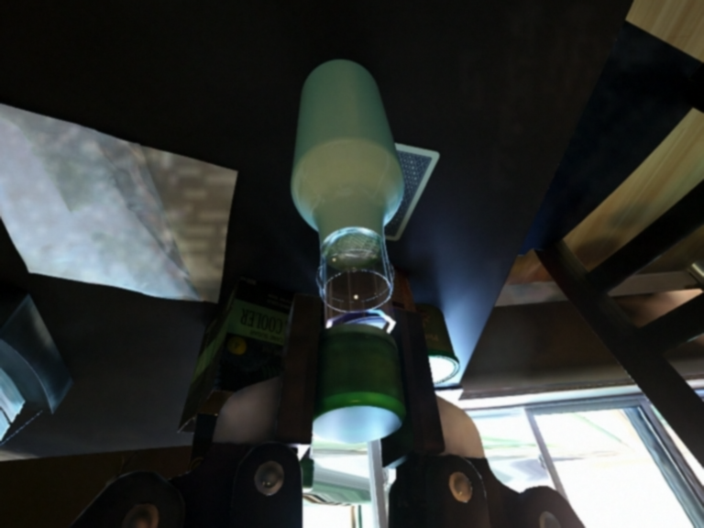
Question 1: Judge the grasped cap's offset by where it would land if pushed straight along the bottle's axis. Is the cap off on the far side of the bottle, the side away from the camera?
Yes
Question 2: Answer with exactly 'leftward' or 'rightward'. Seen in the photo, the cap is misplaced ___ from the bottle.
leftward
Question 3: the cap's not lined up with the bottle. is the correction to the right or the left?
to the right
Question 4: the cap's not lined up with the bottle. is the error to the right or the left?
to the left
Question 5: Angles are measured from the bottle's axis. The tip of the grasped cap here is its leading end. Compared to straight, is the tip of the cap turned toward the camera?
No
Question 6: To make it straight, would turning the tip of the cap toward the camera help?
Yes
